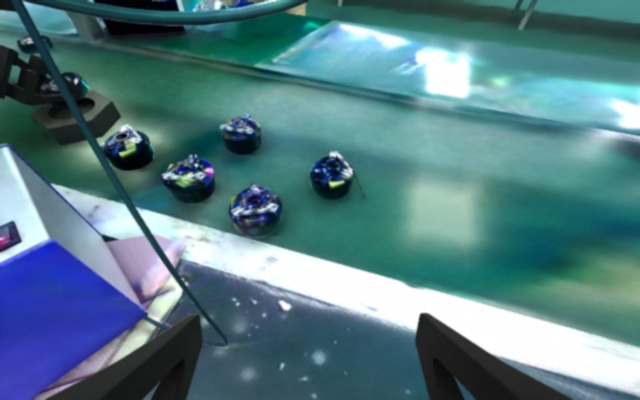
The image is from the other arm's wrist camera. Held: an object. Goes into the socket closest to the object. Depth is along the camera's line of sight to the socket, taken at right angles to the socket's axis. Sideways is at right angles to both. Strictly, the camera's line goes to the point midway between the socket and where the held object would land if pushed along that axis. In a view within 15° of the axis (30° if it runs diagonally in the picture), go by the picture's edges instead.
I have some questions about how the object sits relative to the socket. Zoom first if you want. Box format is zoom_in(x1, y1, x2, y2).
zoom_in(30, 50, 130, 150)
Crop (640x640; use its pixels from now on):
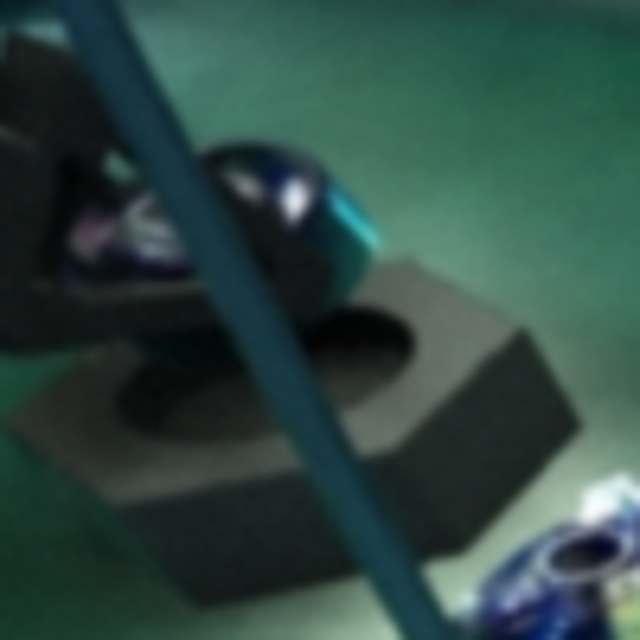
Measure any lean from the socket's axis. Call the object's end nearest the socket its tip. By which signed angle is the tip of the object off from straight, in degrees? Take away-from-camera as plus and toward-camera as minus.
+4°
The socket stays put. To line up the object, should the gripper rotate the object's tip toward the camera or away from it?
Rotate the tip 4° toward the camera.
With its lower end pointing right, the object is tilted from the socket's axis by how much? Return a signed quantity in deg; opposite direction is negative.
11
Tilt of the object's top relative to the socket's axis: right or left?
Left
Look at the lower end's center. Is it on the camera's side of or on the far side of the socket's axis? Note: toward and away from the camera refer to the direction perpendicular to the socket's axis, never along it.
Far side
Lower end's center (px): (250,281)
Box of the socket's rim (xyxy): [116, 303, 414, 444]
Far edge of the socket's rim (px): (233,318)
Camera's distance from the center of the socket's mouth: 65.4 cm
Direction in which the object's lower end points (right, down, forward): [0.05, 0.50, 0.87]
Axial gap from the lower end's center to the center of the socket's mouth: 16.2 mm
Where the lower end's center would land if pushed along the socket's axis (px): (289,337)
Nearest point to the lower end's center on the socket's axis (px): (229,314)
